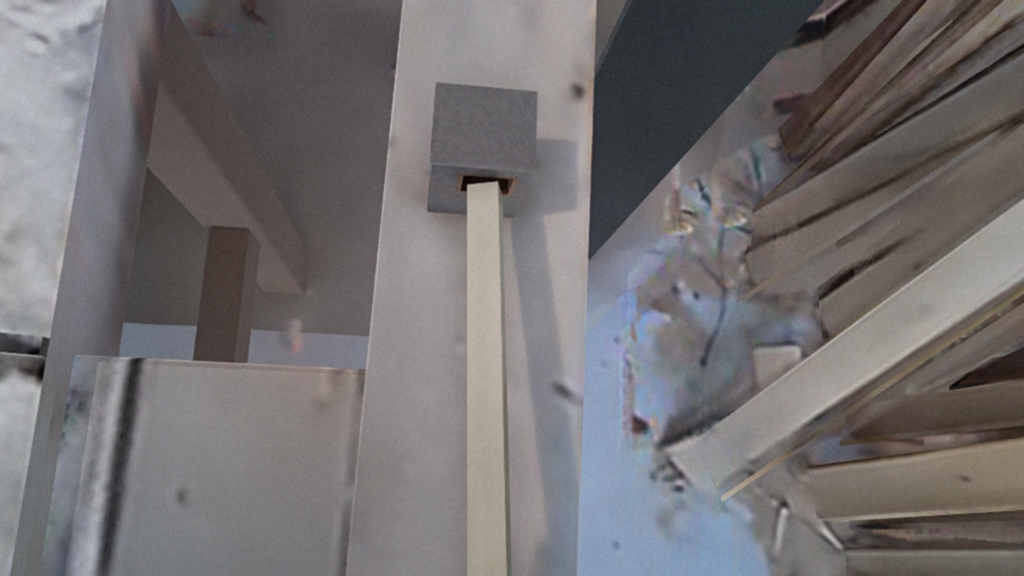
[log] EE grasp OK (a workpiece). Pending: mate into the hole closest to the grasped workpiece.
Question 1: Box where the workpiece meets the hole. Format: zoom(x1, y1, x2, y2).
zoom(410, 160, 580, 330)
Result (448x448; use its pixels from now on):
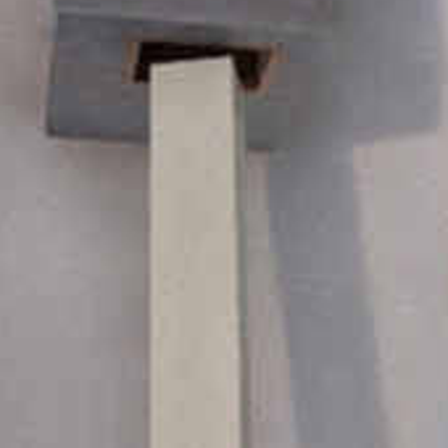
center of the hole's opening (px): [201, 66]
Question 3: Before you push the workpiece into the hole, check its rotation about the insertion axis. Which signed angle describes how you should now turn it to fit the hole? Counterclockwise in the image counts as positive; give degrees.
-15.9°
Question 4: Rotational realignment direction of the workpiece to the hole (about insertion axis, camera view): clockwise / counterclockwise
clockwise
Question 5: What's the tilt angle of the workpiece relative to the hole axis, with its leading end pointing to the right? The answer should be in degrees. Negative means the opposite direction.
-2.7
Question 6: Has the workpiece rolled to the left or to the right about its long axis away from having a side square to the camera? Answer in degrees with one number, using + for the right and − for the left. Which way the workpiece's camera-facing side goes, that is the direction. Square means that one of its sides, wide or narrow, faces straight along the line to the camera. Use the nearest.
-9.7
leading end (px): [197, 80]
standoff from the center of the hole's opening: 3.3 mm
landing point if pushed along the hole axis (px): [199, 48]
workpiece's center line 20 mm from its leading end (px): [199, 259]
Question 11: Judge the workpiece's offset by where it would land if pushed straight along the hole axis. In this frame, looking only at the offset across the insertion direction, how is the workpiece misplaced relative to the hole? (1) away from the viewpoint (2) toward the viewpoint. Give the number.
2
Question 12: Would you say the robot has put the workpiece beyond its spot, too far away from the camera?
No
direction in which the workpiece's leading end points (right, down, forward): [-0.03, -0.90, 0.44]
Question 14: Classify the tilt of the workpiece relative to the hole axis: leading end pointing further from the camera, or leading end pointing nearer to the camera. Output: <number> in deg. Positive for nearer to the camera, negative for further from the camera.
-14.0
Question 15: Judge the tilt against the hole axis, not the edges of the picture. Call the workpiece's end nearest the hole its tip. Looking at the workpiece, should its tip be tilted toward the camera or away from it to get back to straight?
toward
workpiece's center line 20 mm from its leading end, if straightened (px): [189, 277]
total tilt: 14.3°
